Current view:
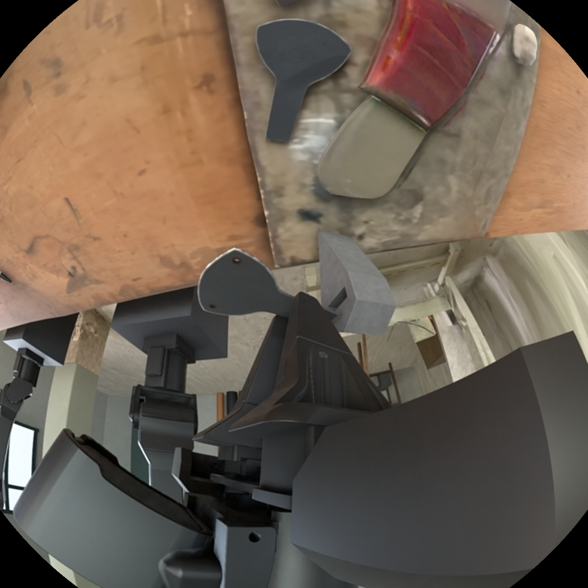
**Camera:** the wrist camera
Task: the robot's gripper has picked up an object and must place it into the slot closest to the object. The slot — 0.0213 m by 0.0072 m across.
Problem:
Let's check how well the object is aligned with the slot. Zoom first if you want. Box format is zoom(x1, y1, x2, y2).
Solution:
zoom(220, 230, 380, 390)
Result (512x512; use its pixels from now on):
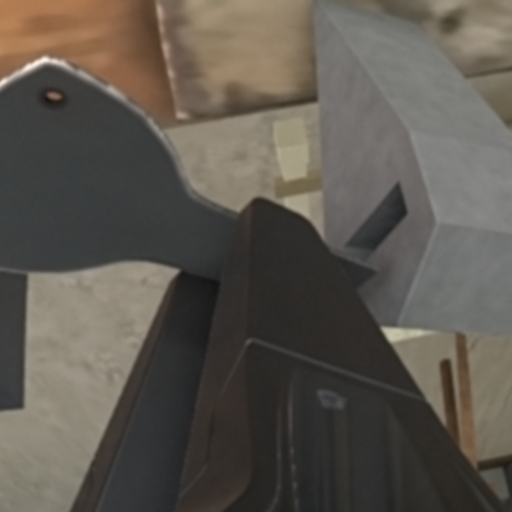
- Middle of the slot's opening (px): [373, 230]
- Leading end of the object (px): [354, 289]
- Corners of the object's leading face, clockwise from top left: [331, 305], [379, 265], [380, 271], [331, 311]
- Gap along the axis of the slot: 5 mm
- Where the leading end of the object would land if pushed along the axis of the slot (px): [379, 291]

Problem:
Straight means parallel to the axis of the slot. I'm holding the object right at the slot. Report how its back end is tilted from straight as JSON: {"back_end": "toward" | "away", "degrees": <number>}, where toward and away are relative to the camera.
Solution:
{"back_end": "toward", "degrees": 4}

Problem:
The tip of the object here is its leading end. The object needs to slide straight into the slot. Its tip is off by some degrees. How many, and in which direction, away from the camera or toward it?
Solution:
4 degrees, away from the camera.

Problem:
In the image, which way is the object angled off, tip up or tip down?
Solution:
Tip down

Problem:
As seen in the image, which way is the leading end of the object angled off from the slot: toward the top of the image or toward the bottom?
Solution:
bottom

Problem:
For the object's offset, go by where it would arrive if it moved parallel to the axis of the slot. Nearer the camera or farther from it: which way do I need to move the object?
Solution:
Farther from it.

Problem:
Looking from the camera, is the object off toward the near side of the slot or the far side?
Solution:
Near side

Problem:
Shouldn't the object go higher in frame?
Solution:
Yes
